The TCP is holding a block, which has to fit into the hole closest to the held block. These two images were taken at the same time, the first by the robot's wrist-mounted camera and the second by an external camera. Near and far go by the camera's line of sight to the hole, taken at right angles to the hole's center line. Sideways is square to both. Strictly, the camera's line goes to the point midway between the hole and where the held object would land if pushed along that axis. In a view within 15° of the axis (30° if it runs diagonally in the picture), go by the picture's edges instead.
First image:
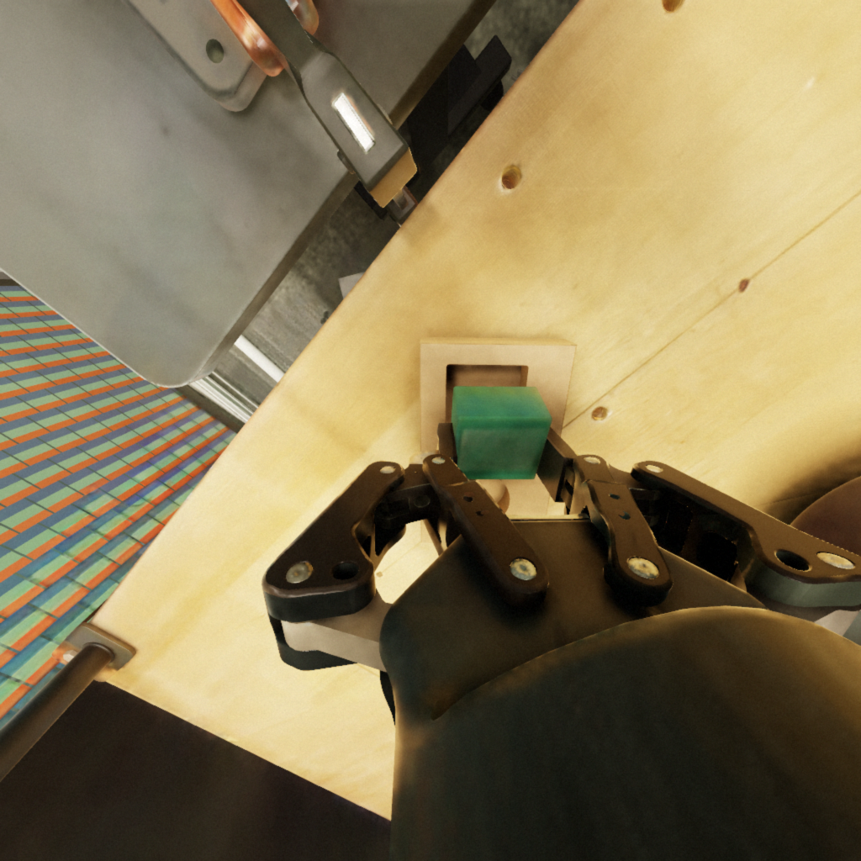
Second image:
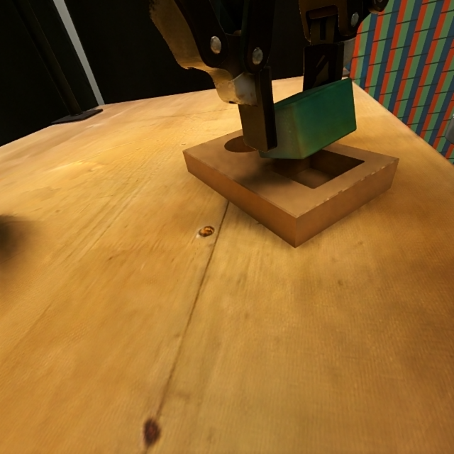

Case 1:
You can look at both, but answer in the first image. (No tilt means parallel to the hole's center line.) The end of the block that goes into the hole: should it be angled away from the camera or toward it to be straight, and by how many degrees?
Away from the camera, 15°
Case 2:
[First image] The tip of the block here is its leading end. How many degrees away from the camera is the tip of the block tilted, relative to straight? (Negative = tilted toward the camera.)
-15°
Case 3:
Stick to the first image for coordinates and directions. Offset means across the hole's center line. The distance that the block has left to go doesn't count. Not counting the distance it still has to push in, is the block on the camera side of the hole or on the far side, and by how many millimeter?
On the far side, 5 mm.
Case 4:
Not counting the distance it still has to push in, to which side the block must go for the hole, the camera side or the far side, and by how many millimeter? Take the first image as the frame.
To the camera side, 5 mm.
